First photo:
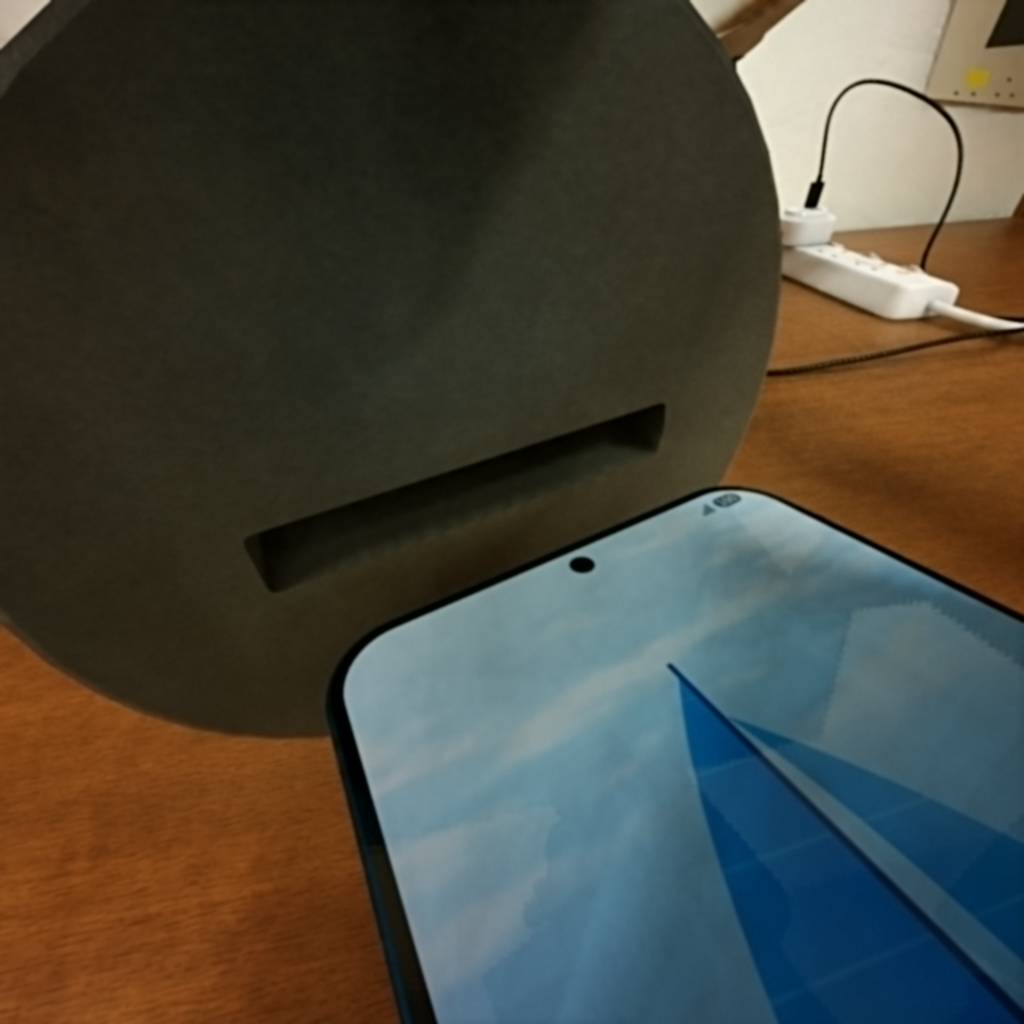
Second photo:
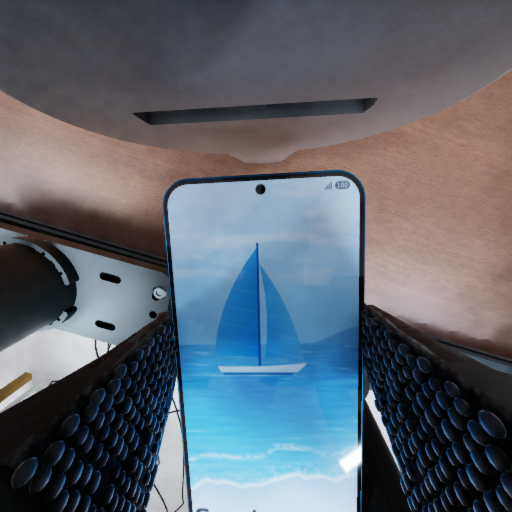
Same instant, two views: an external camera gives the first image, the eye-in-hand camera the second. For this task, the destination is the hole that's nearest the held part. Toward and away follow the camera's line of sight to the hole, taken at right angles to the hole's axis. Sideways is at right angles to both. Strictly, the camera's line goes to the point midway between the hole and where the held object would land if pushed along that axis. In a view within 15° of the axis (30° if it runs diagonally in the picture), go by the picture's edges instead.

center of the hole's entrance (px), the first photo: [491, 487]
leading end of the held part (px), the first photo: [565, 561]
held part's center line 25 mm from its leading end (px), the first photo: [678, 673]
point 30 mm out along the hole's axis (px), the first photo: [584, 599]
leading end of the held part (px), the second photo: [263, 174]
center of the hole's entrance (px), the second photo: [252, 112]
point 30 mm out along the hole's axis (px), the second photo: [255, 201]
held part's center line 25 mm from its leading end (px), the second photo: [264, 240]
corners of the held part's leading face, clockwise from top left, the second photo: [177, 175], [352, 168], [345, 174], [185, 180]
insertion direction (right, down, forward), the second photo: [-0.03, -0.97, -0.23]
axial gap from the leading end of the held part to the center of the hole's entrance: 20 mm
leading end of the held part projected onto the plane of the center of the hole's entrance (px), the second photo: [261, 115]
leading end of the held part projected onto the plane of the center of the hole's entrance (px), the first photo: [506, 493]

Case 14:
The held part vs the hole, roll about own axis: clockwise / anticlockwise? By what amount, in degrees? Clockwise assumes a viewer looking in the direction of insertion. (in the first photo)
1 degree clockwise

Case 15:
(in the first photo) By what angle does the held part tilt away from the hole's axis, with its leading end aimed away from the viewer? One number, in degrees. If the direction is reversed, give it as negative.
6

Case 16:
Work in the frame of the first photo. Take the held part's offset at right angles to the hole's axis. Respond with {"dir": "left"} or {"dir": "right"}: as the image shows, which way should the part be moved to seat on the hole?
{"dir": "left"}

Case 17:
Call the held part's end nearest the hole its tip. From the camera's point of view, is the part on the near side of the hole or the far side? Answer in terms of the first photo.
The far side.

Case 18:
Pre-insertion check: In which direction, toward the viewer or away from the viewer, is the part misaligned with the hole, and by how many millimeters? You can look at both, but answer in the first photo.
Away from the viewer, 4 mm
